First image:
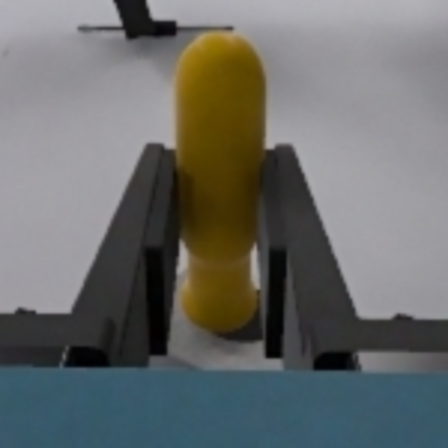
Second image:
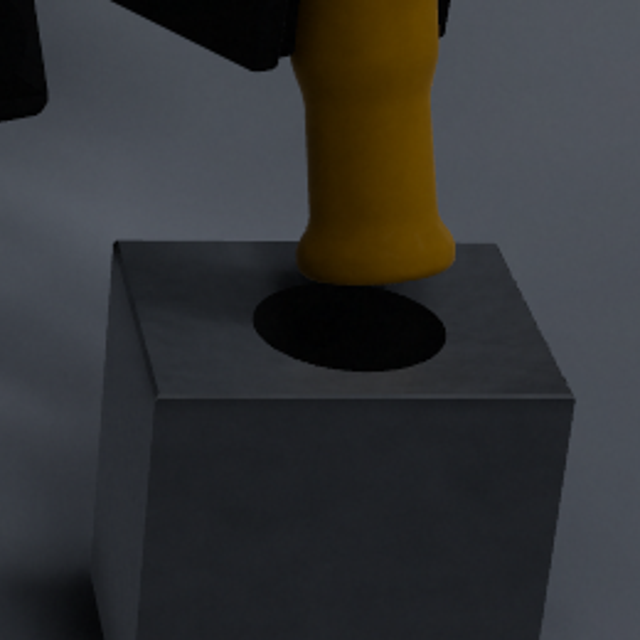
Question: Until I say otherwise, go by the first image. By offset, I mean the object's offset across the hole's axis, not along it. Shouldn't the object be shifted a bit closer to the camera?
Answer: No
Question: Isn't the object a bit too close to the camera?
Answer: Yes
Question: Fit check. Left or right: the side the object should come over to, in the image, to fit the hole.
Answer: Right
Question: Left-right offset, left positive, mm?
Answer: 6.0 mm
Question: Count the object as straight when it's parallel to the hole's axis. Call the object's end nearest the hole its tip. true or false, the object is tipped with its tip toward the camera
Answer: false
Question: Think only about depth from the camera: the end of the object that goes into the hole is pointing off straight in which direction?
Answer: Away from the camera
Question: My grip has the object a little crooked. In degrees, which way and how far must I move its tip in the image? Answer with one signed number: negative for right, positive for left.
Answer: 1.9°
